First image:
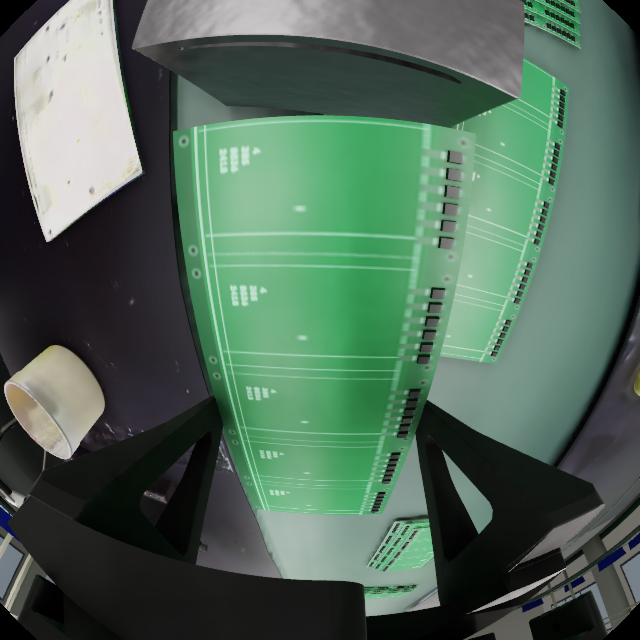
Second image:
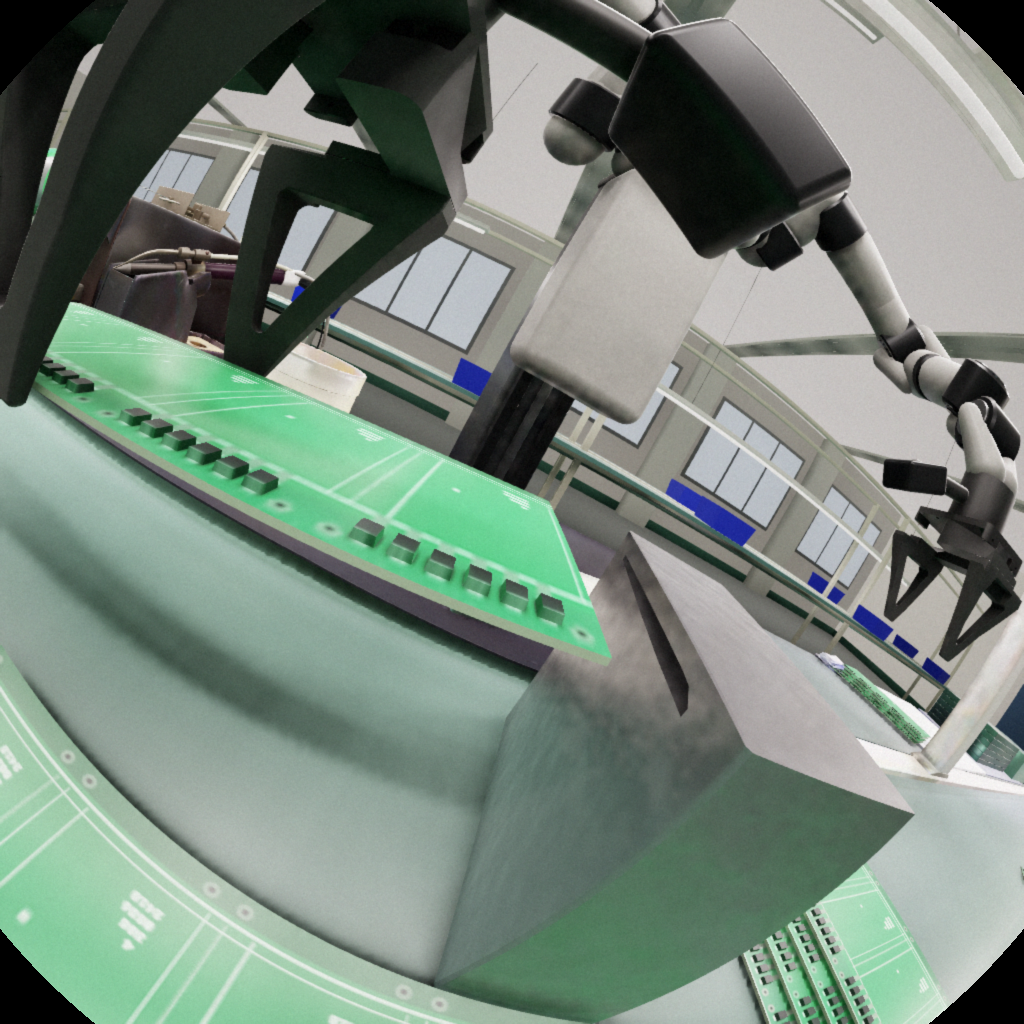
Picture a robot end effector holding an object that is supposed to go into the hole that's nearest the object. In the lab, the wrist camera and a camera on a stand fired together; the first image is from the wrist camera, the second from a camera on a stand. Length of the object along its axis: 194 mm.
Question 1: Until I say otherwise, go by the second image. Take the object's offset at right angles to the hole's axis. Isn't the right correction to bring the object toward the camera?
No
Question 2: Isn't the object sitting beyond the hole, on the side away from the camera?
No
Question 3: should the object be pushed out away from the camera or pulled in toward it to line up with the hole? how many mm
pushed out away from the camera, 7 mm
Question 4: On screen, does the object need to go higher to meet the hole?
No
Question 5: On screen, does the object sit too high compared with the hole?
Yes
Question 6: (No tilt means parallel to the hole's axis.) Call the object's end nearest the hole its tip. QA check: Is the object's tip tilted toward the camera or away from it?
The tip is tilted 8° away from the camera.
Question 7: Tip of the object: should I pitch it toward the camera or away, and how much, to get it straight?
Toward, 8°
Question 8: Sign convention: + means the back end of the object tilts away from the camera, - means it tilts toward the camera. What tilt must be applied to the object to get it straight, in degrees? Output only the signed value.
+8
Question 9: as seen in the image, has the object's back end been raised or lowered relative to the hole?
it's been lowered.
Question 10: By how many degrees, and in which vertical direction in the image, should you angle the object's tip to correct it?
6° down
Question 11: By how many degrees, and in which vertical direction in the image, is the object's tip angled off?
6° up
